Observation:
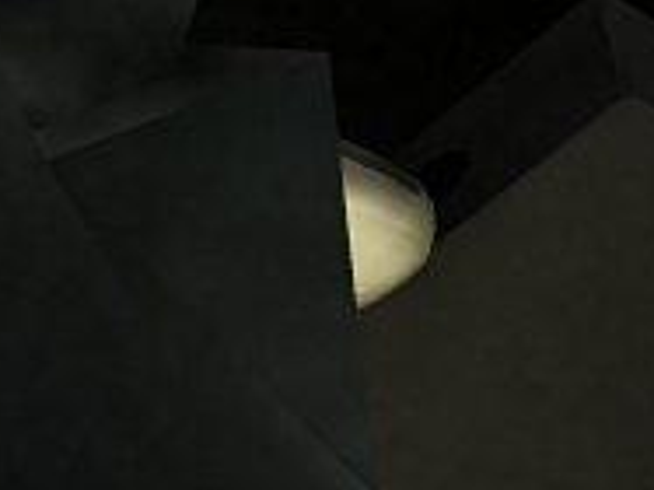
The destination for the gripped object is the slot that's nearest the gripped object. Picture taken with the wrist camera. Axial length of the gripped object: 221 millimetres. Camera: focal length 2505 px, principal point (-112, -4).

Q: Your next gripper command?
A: Swing the gripped object's tail end 3.4° toward the top of the picture and 5.7° to the far side, pivoting on its leading end. Move the gripped object 3.6 mm toward the top of the picture and 10.4 mm to the far side. Then push it straight in.
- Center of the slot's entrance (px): (385, 221)
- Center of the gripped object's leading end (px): (401, 275)
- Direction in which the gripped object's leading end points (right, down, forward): [0.81, 0.37, 0.46]
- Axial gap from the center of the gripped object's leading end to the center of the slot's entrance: 2.8 mm
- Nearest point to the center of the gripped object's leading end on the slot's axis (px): (363, 209)
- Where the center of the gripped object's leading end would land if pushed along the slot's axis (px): (424, 287)
